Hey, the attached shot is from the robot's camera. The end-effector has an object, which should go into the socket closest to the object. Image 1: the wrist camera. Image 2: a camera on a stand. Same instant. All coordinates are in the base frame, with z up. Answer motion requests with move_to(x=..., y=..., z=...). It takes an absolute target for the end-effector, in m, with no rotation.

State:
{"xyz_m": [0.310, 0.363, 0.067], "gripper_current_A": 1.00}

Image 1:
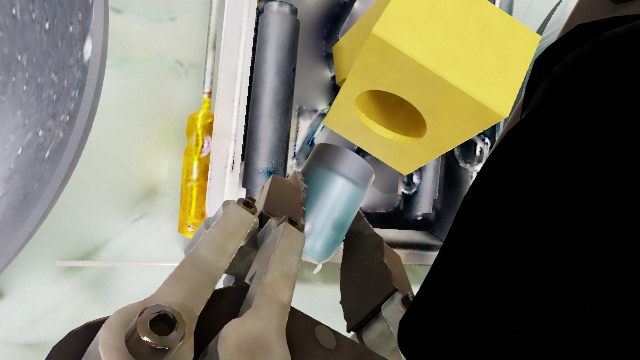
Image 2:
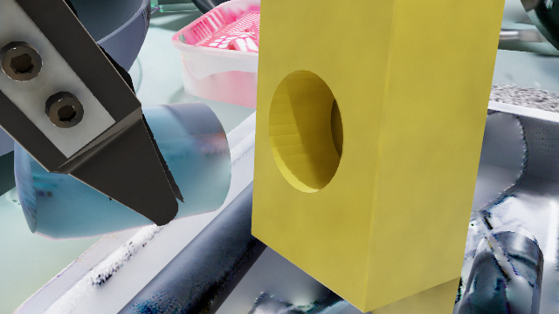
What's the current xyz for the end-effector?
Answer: [0.310, 0.363, 0.067]
